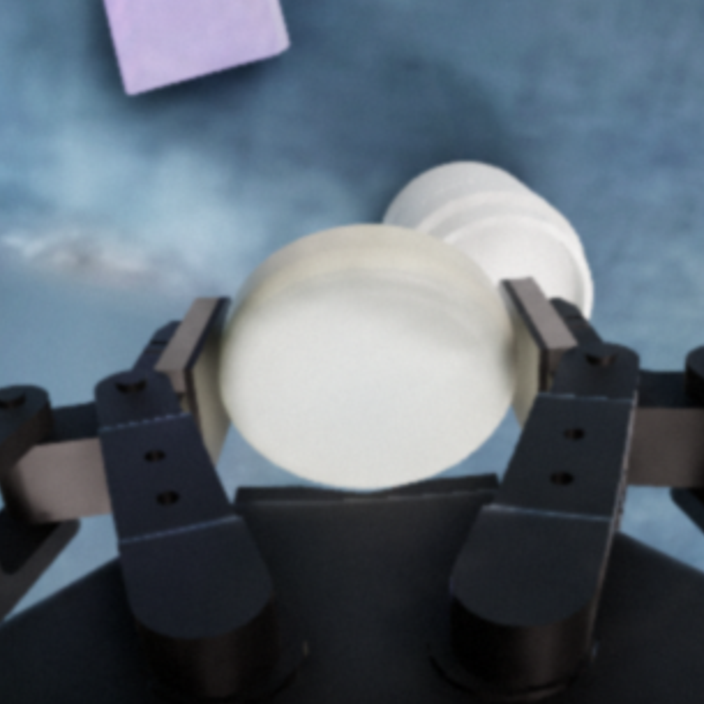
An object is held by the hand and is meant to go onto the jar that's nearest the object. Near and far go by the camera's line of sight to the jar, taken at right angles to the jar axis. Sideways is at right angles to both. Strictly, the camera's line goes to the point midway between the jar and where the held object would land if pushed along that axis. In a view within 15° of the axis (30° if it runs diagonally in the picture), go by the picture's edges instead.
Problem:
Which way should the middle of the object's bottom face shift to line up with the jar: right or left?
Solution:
right

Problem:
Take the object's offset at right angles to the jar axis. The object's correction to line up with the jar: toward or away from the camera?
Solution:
Away

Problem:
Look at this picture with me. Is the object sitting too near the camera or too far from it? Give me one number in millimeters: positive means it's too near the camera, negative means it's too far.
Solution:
+14.2 mm
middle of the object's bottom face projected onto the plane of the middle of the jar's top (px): (359, 303)
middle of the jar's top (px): (501, 308)
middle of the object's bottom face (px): (367, 349)
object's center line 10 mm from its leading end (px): (368, 382)
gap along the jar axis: 23.2 mm
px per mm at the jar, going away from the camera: 3.9

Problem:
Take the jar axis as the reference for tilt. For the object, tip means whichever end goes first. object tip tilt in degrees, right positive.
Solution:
7

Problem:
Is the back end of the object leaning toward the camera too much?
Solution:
No

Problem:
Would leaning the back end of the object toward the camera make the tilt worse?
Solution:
No
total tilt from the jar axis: 12 degrees
